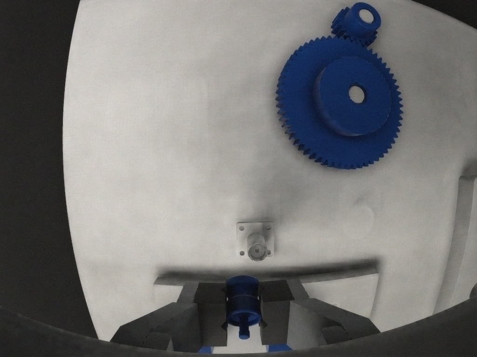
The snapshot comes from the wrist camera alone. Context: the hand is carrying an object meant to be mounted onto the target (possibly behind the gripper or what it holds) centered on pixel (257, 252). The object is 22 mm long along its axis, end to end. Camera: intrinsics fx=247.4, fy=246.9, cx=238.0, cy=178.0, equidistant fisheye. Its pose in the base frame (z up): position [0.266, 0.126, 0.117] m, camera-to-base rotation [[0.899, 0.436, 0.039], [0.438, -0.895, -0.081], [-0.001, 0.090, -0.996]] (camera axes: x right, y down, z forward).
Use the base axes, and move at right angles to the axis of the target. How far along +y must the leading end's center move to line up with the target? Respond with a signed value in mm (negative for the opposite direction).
10.2
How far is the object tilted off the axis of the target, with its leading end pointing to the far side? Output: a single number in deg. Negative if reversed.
-24
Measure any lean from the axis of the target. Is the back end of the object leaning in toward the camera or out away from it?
away
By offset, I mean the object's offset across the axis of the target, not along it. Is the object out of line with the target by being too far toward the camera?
No
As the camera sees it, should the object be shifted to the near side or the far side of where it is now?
the near side
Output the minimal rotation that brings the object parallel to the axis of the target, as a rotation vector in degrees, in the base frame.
[-21, -12, 0]
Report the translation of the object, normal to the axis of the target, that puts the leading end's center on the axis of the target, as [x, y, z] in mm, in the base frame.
[2.1, 10.2, 0.0]
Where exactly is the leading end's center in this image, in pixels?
[242, 285]
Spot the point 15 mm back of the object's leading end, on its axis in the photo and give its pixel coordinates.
[243, 320]
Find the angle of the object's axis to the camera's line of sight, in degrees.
54°
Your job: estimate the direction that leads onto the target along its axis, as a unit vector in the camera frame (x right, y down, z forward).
[0.00, -0.09, 1.00]
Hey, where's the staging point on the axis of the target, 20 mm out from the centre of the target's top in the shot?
[262, 275]
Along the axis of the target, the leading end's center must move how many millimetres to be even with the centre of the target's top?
12.3 mm
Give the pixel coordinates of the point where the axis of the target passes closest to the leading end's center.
[260, 265]
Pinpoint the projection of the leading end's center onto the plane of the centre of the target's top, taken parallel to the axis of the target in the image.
[241, 270]
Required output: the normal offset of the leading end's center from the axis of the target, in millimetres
10.5 mm
